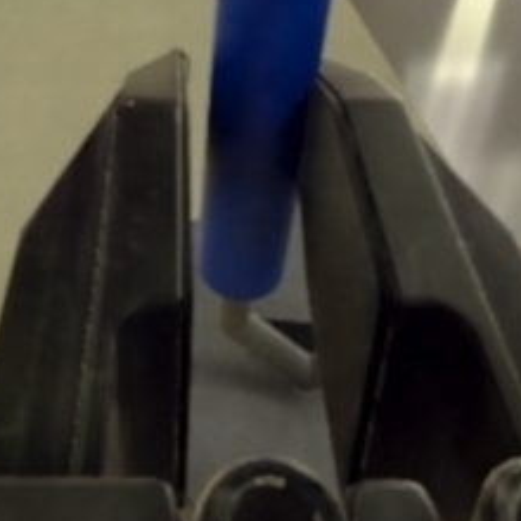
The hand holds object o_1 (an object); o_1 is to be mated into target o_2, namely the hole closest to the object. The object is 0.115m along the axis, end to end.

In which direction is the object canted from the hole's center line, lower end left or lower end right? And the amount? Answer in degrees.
0°
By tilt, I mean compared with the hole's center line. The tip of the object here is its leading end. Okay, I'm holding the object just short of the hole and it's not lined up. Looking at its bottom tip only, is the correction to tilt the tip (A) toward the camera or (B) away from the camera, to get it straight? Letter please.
A
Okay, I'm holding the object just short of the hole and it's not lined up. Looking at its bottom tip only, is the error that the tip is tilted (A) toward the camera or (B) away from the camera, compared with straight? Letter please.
B
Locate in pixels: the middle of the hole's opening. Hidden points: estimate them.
(316, 343)
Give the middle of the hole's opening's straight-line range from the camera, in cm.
15.7 cm
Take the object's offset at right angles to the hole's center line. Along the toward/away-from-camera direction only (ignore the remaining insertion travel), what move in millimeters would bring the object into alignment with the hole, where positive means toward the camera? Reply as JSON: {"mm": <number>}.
{"mm": -10.3}
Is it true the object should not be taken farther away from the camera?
No
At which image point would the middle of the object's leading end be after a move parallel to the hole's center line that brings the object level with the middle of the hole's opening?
(302, 394)
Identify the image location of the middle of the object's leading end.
(305, 382)
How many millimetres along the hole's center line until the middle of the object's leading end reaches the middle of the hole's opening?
3.2 mm
